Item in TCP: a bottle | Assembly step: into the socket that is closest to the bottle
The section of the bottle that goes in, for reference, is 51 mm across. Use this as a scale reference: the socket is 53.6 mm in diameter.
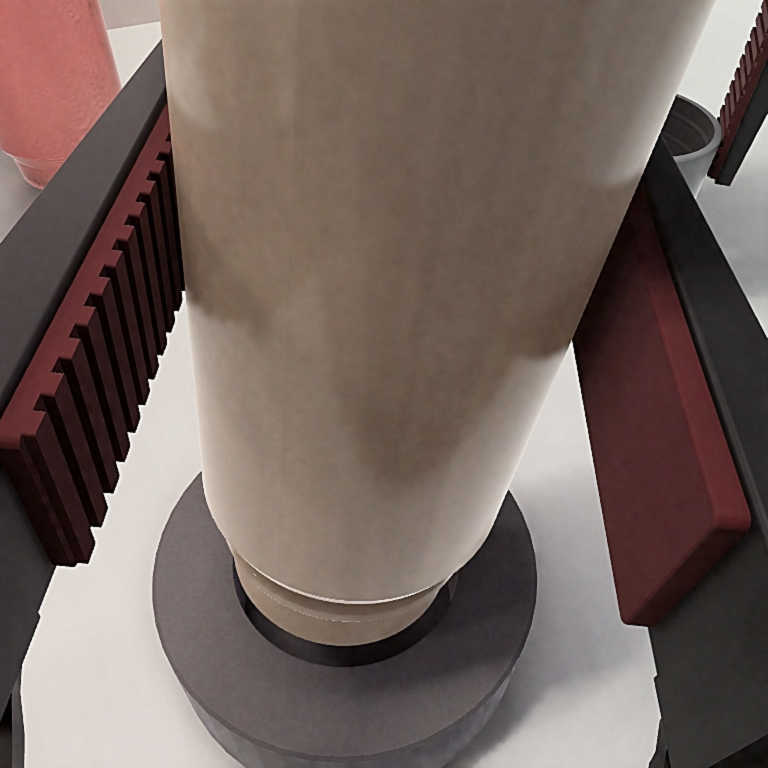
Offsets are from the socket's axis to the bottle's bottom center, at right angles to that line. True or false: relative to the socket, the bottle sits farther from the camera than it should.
False
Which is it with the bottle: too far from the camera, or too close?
Too close to the camera, 4.0 mm.
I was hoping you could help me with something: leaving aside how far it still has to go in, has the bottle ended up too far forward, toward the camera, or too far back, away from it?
forward
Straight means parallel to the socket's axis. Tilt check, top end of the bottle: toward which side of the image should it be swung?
Left
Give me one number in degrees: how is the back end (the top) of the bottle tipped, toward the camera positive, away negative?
-2°
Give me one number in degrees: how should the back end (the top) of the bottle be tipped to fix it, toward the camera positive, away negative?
+2°
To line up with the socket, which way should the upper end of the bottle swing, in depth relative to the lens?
Toward the lens
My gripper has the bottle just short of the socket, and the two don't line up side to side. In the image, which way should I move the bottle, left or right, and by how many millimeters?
Right, 1.0 mm
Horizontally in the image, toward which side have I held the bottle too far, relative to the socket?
The left.
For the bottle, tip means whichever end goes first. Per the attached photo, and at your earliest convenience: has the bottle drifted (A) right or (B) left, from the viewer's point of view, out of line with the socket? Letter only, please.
B
